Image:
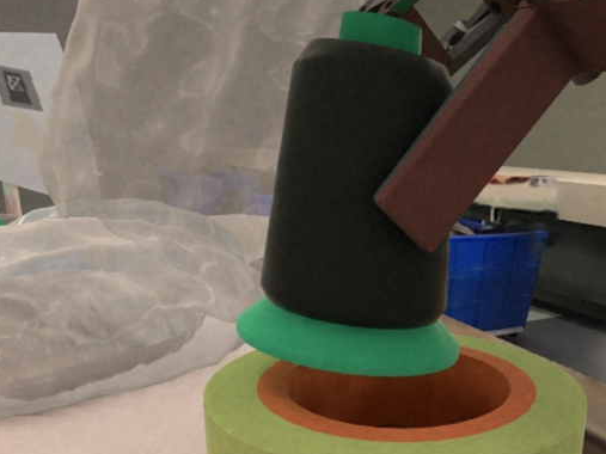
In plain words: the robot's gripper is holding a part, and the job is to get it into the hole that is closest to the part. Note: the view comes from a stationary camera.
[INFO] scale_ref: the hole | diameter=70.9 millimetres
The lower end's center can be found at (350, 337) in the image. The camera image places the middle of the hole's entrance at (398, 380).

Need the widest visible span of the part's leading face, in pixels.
223
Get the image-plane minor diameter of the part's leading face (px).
61
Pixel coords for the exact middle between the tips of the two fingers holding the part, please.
(342, 216)
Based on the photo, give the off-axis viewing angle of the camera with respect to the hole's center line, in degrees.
69
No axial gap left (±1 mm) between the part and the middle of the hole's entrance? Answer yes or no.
No
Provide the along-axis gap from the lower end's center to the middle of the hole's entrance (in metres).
0.0116
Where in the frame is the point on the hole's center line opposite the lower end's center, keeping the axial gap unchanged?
(399, 345)
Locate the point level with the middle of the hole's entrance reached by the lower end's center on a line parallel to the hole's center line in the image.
(350, 372)
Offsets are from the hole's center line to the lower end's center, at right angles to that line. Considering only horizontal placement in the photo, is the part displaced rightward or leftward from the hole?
It's displaced leftward.
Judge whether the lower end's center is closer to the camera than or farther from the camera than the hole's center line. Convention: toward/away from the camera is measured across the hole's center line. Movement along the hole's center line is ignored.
Farther
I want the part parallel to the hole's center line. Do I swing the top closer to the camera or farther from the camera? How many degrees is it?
1° closer
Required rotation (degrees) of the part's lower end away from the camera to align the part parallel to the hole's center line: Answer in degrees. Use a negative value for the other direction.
1
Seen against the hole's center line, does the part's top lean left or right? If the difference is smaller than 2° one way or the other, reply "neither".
Right
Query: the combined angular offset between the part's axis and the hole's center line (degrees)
7
